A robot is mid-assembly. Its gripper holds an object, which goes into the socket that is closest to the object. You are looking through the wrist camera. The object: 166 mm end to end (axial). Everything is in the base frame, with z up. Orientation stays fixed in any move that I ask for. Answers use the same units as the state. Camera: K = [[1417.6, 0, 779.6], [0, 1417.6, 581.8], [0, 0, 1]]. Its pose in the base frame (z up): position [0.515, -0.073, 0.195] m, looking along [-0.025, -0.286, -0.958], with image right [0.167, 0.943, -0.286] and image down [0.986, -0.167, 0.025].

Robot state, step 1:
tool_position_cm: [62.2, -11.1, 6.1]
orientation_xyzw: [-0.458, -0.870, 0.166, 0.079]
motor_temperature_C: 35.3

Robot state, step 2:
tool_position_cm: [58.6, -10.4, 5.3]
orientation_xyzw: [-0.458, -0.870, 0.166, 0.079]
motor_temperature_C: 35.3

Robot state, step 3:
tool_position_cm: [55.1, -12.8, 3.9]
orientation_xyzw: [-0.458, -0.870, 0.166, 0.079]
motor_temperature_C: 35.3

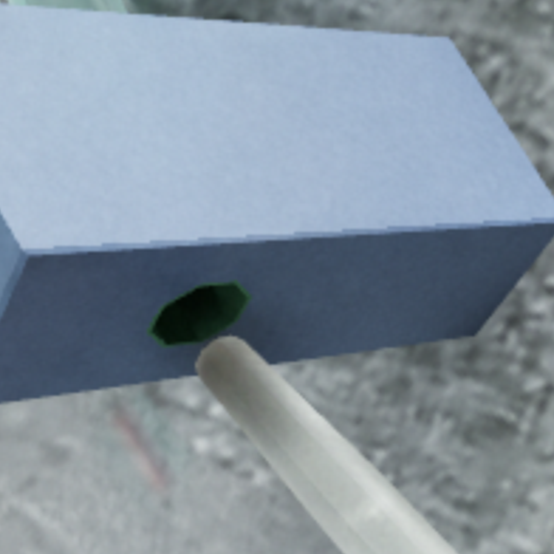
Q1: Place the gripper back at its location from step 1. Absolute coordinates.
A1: [62.2, -11.1, 6.1]
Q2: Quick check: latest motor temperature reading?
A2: 35.3 C
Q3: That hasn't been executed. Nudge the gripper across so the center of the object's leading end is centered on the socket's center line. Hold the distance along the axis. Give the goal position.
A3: [54.9, -12.4, 4.6]
